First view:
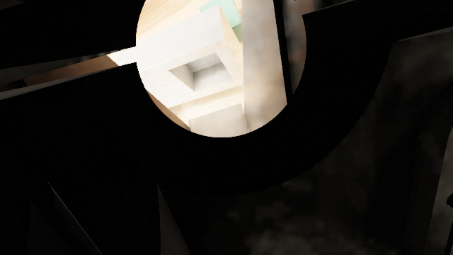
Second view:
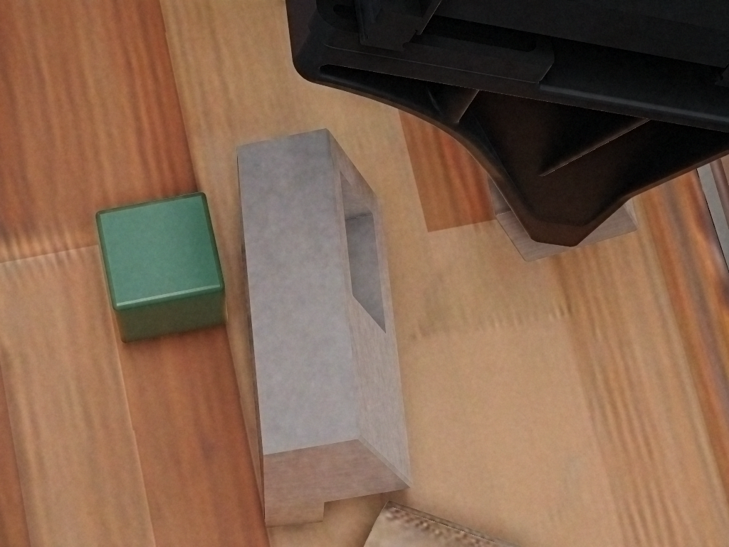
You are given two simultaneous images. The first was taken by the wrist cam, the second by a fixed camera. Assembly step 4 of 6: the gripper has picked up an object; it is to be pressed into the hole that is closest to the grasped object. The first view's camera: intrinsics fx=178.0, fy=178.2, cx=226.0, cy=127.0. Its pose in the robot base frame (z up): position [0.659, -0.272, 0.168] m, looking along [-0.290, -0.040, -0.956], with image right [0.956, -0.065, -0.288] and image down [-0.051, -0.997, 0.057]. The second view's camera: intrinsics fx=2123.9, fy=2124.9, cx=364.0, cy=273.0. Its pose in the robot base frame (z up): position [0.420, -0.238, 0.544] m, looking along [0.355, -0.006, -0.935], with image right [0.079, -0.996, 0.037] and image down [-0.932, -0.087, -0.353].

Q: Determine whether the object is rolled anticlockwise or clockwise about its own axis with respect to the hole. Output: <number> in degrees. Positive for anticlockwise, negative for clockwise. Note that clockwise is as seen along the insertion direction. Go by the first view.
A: -5

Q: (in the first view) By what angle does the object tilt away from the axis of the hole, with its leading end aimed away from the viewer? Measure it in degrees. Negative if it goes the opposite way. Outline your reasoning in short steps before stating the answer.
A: If it were straight, the object would be seen about 71° from end-on
It's seen about 66° from end-on
Its tail end leans 71 - 66 = 5° toward the viewer, so its leading end points away from the viewer
Answer: +5

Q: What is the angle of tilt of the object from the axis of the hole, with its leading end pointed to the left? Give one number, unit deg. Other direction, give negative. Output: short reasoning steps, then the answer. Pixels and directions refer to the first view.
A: Leading end at x=221, y=120
10 mm back along its center line: x=225, y=136
If it were straight, that would be at x=224, y=136
The difference has a component of 1.1 px to the right
At about 1.74 px/mm, that's 1.1 / 1.74 = 0.6 mm
Its tail end leans asin(0.6 / 10) = 3° that way, so its leading end points to the left
Answer: +3

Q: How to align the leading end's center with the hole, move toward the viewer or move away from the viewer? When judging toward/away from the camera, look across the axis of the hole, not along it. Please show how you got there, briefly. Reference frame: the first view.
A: The first view: leading end at x=221, y=120, hole at x=203, y=75
The second view: leading end at x=498, y=187, hole at x=363, y=253
Let g be the gap along the axis, d the offset away from the first view's camera, and s the offset to the right in the first view
s ≈ 8.0 mm
In the first view it looks 26.5 mm out along the axis: 0.83 g + 0.56 d - 0.02 s = 26.5
In the second view it looks -9.7 mm across the axis (down is positive): 0.68 d - 0.73 s = -9.7
Solving: g = 36.0 mm, d = -5.7 mm
Answer: Away
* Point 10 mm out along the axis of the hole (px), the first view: x=204, y=88
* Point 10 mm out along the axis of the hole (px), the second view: x=402, y=245
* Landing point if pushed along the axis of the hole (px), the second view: x=356, y=214
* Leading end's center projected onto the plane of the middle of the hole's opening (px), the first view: x=214, y=68

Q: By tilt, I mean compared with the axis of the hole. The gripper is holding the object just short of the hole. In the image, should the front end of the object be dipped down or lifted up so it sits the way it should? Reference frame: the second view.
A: up

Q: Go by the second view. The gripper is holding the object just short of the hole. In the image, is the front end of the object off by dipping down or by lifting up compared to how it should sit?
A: down
